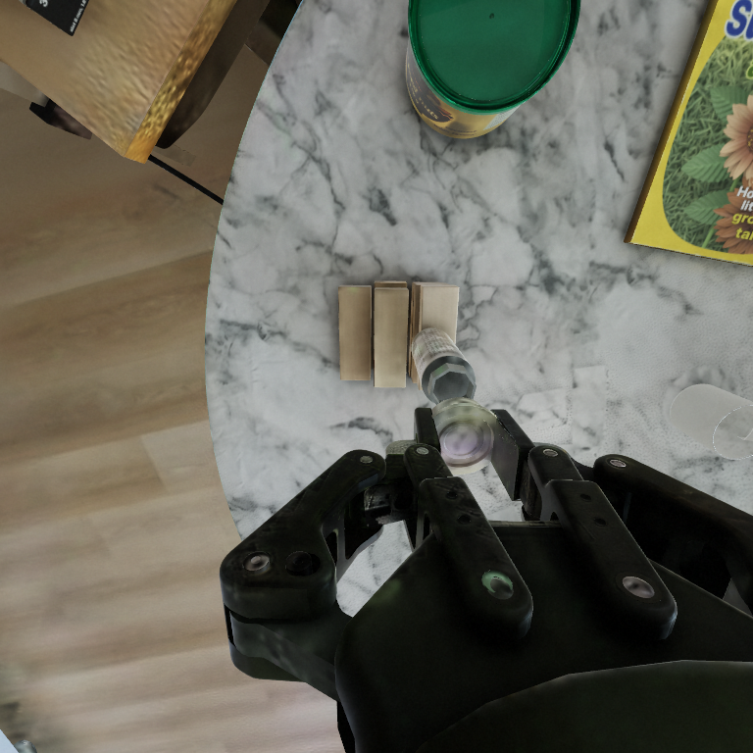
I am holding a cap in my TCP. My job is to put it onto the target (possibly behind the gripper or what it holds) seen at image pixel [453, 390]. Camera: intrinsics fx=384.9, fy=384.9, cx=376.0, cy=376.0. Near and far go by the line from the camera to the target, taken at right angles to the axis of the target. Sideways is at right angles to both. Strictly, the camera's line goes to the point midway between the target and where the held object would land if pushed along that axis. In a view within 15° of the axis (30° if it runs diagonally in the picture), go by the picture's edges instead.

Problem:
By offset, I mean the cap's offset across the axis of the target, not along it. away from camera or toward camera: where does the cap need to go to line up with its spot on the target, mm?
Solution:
toward camera, 5.6 mm

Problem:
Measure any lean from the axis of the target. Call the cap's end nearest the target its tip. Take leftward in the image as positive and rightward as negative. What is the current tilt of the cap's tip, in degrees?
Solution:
-4°

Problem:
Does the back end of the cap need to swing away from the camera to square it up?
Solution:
No

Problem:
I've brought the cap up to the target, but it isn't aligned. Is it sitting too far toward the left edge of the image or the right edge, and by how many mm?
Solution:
The left edge, 5.2 mm
